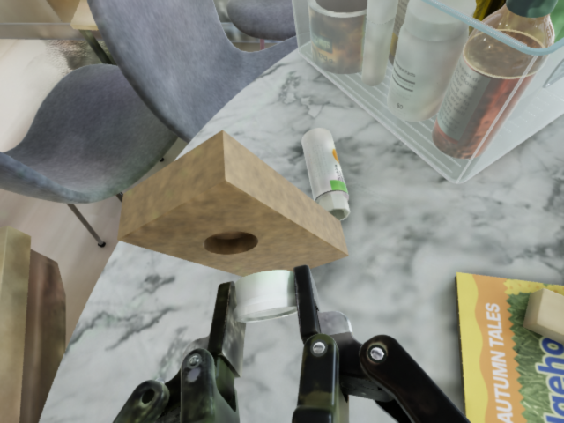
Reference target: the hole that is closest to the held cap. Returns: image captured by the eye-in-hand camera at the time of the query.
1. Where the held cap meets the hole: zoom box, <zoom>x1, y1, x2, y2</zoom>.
<zoom>160, 170, 350, 360</zoom>
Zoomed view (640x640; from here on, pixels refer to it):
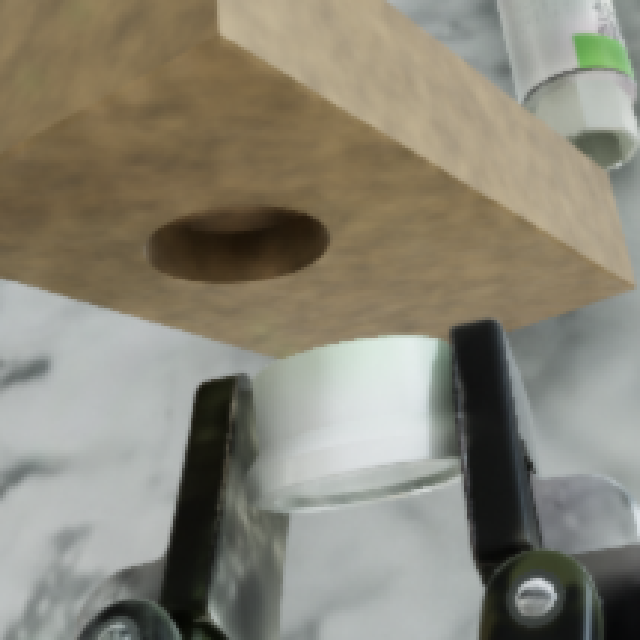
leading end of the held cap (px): [353, 366]
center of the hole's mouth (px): [238, 247]
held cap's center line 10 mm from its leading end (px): [363, 436]
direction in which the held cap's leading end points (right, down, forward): [-0.17, -0.89, 0.42]
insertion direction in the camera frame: [-0.13, -0.86, 0.49]
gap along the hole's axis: 28 mm
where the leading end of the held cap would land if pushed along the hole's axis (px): [334, 195]
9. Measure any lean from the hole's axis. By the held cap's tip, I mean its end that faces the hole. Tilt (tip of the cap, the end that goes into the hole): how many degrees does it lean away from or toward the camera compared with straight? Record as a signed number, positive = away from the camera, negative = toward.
-4°
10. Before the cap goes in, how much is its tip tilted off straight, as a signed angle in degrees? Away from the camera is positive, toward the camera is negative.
-4°
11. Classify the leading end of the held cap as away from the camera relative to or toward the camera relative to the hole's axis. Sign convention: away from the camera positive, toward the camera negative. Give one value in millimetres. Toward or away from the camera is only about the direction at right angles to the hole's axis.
-16
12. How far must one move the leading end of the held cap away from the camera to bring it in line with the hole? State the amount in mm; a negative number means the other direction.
16
